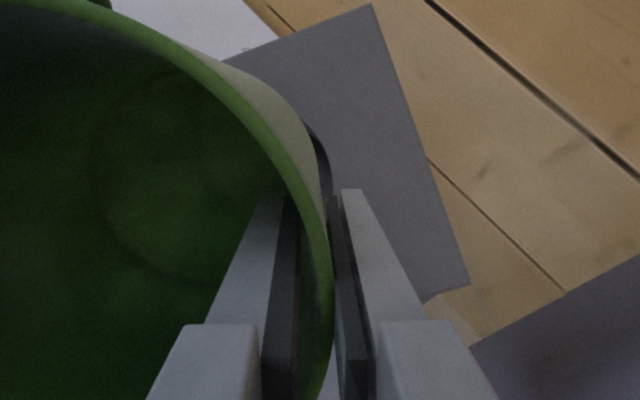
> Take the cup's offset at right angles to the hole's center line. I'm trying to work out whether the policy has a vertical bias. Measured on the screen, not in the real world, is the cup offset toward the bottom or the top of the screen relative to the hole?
Bottom

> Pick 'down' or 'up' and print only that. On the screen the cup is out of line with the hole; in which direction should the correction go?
up

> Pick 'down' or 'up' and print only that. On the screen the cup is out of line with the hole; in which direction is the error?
down

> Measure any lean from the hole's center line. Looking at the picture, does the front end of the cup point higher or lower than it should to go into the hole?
higher

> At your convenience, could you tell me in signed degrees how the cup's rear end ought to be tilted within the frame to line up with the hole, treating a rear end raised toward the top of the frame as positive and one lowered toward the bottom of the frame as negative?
+15.3°

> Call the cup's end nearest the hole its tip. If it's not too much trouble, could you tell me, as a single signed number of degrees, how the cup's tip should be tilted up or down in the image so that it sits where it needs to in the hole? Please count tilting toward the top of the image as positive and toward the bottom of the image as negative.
-15.3°

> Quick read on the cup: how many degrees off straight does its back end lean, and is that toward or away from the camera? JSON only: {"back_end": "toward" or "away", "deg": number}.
{"back_end": "toward", "deg": 18.4}

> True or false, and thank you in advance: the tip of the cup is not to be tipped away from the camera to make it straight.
True
